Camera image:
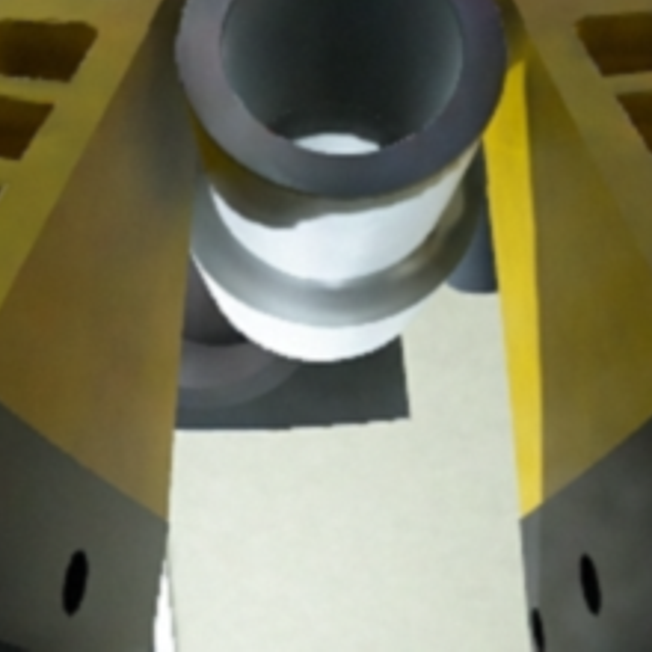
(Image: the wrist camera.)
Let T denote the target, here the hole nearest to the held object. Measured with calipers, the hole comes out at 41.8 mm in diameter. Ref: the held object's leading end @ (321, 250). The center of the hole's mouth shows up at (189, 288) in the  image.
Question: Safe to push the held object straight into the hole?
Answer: No. Swing the held object's back end 2.1° left and 21.5° down in the image, pivoting on its leading end. Shift the held object 25 mm left and 10 mm down in the image. Then push it straight in.
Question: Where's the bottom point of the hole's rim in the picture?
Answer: (189, 387)
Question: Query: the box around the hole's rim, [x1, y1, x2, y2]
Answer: [81, 184, 301, 388]
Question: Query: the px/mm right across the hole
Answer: 5.3
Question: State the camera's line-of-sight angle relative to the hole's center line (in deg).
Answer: 14.3°
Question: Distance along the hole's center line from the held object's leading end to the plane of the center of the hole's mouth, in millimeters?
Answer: Hard to tell when looking along the axis: about 6 to 25 mm. A look from the side would settle it.
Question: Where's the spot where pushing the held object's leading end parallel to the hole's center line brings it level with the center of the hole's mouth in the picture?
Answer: (322, 243)
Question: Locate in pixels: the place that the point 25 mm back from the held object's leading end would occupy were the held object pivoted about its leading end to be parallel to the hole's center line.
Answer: (318, 273)
